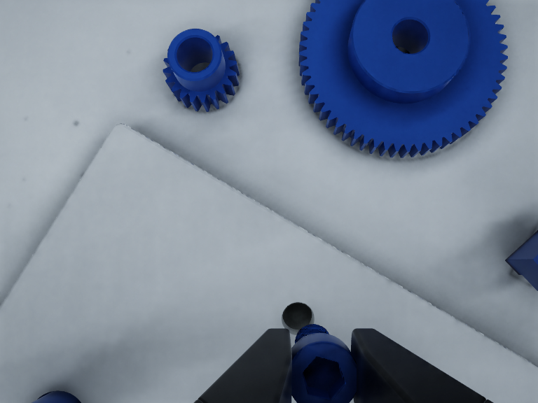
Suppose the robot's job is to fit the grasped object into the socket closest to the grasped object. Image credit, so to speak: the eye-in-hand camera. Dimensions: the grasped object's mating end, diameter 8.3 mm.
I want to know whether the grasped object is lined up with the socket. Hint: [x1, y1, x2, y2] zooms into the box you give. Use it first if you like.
[250, 280, 360, 390]
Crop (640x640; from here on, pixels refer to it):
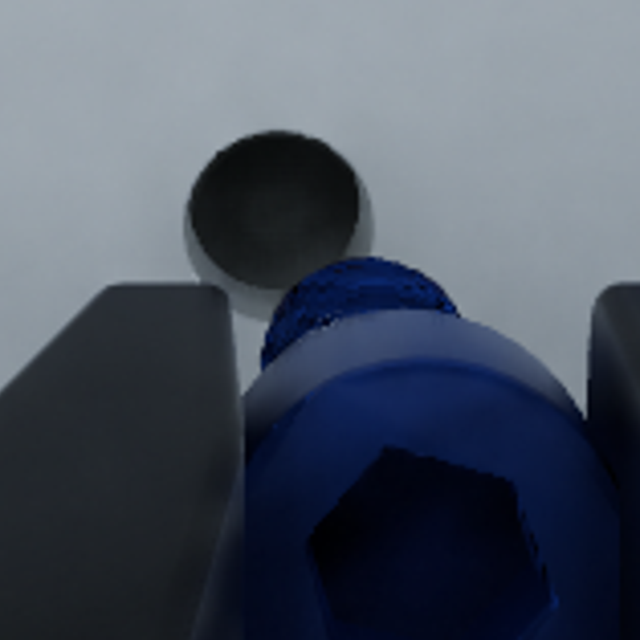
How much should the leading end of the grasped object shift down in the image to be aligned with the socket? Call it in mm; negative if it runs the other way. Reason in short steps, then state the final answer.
Leading end at (365, 359), socket at (278, 226)
Gap along the axis ≈ 30.6 mm
Pushed straight in, it lands at (339, 278)
Its miss has a component of 52.0 px down in the image
Scale that way ≈ 21.08 px/mm
Offset = 52.0 / 21.08 = 2.5 mm
Answer: -2.5
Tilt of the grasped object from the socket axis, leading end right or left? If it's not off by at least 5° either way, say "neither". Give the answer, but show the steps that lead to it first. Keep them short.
Leading end at (365, 359)
20 mm back along its center line: (406, 494)
If it were straight, that would be at (389, 436)
The difference has a component of 15.8 px right
At about 30.27 px/mm, that's 15.8 / 30.27 = 0.5 mm
Its rear end leans asin(0.5 / 20) = 1° that way, so its leading end points left
Answer: neither
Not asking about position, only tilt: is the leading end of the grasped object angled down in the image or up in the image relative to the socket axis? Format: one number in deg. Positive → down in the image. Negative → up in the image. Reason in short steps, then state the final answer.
Leading end at (365, 359)
20 mm back along its center line: (406, 494)
If it were straight, that would be at (389, 436)
The difference has a component of 58.5 px down in the image
At about 30.96 px/mm, that's 58.5 / 30.96 = 1.9 mm
Its rear end leans asin(1.9 / 20) = 5° that way, so its leading end points up in the image
Answer: -5
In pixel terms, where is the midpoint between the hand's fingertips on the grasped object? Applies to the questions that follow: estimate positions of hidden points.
(367, 439)
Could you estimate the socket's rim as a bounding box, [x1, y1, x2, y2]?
[185, 131, 372, 321]
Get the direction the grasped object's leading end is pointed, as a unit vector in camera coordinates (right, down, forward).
[0.01, 0.02, 1.00]
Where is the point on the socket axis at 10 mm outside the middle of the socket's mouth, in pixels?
(281, 245)
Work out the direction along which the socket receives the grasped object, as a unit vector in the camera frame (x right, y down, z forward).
[0.04, 0.12, 0.99]
